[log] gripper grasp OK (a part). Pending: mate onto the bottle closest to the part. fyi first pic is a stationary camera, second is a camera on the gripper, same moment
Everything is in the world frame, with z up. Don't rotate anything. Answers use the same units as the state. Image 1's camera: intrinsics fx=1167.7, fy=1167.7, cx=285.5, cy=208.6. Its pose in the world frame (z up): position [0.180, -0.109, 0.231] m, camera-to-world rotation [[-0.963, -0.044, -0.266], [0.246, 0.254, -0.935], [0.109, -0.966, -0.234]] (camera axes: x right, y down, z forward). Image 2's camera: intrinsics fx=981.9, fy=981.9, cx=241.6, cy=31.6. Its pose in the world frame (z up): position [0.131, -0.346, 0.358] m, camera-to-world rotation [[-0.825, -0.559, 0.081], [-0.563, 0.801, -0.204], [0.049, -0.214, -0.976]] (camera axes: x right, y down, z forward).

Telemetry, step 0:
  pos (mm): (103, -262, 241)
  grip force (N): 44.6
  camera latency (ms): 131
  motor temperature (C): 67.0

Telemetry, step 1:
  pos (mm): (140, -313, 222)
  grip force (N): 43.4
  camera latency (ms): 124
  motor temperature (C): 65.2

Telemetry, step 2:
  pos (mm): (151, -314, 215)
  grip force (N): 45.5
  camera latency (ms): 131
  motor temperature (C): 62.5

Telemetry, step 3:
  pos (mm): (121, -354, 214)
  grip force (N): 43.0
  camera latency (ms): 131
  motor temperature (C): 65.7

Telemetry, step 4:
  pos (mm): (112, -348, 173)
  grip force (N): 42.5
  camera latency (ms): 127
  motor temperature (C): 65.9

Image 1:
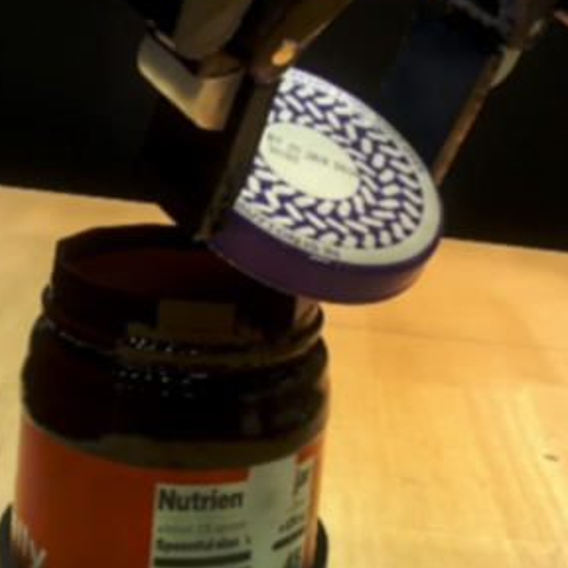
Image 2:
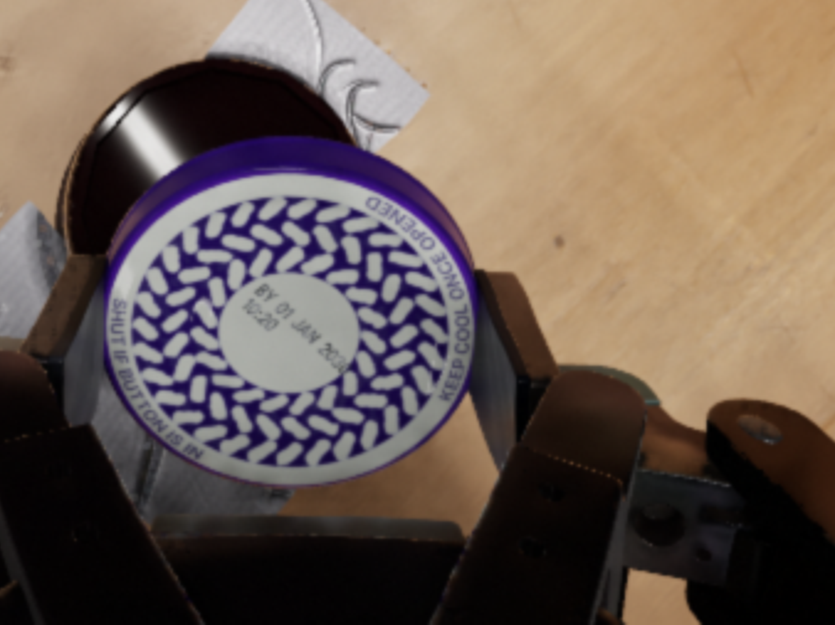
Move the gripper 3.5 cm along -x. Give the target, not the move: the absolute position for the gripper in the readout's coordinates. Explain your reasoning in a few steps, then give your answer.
Now at (112, -348, 173)
Move by (-35, 0, 0)
x: 112 - 35 = 77
y: -348 + 0 = -348
z: 173 + 0 = 173
=> (77, -348, 173)
